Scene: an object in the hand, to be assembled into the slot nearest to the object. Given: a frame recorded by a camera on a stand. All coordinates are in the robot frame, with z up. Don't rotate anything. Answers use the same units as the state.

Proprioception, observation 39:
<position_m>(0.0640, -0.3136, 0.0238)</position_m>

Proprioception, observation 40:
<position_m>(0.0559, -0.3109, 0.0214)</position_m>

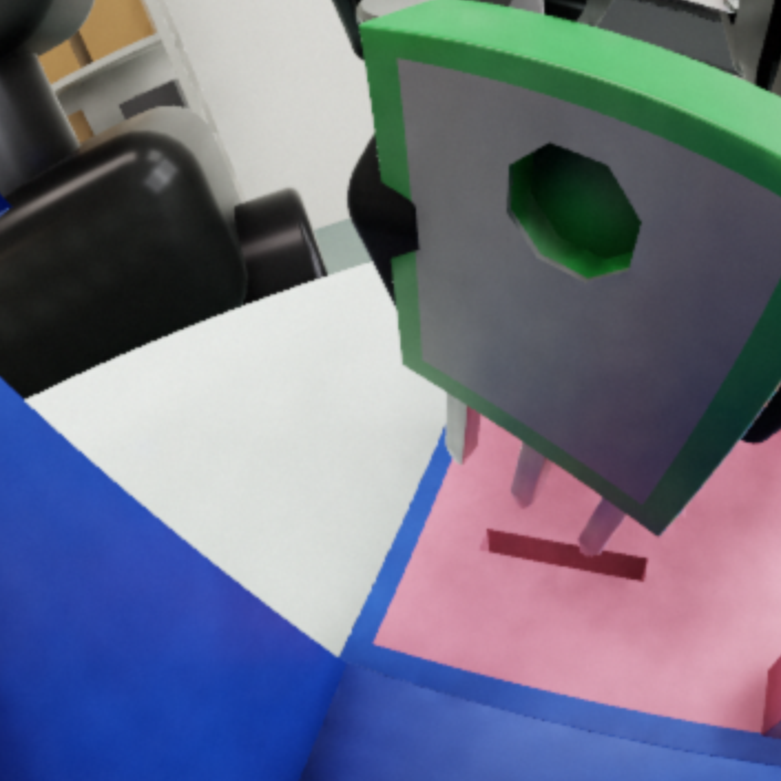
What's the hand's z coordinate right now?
0.0214 m

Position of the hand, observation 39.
(0.0640, -0.3136, 0.0238)
